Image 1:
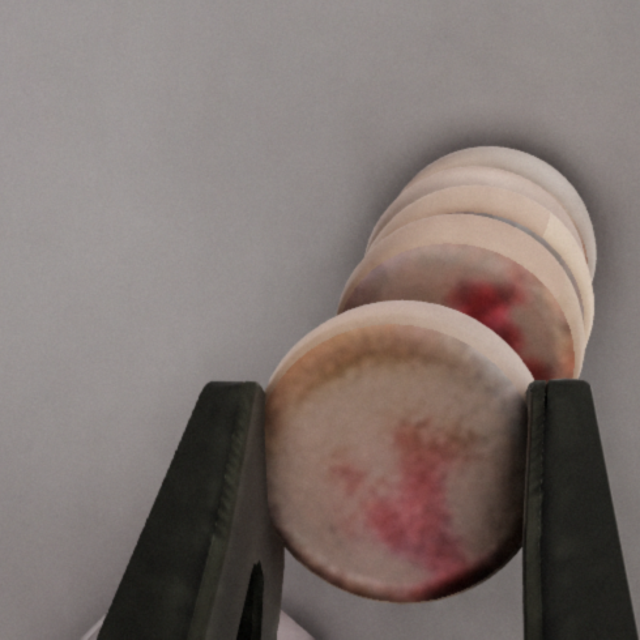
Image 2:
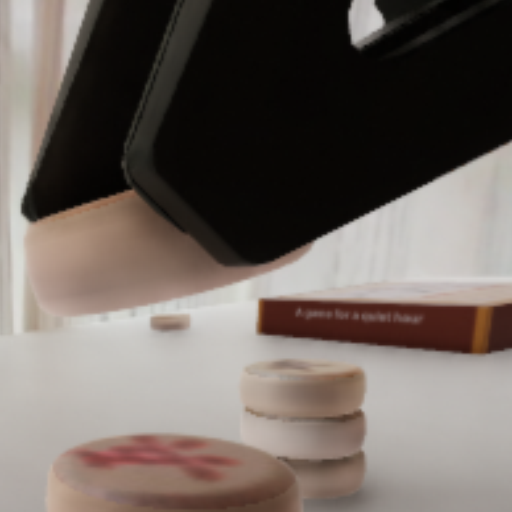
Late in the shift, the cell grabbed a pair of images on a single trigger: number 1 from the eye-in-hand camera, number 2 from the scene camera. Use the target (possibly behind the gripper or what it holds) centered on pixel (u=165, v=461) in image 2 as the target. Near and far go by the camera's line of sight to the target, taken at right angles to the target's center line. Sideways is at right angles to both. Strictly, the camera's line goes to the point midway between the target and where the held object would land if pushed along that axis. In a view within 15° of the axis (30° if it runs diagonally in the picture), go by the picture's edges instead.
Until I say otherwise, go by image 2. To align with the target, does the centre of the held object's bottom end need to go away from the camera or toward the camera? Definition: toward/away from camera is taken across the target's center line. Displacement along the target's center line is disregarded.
away
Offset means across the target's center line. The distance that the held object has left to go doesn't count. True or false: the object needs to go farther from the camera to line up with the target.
True
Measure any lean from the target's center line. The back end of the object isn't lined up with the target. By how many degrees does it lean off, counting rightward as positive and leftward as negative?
-11°
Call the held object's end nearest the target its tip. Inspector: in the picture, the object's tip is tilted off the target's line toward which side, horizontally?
Right
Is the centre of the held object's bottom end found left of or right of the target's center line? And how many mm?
0.0 mm
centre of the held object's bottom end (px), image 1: (407, 434)
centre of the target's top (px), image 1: (452, 358)
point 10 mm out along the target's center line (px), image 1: (440, 399)
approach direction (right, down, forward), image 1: [0.20, -0.35, 0.91]
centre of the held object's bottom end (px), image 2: (168, 286)
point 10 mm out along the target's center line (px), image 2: (167, 375)
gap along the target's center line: 19.8 mm
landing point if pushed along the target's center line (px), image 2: (165, 467)
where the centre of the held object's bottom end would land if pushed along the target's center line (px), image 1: (434, 349)
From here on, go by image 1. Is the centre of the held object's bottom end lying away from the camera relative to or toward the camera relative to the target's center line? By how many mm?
toward, 0.4 mm
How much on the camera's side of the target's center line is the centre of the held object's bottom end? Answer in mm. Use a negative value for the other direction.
0.4
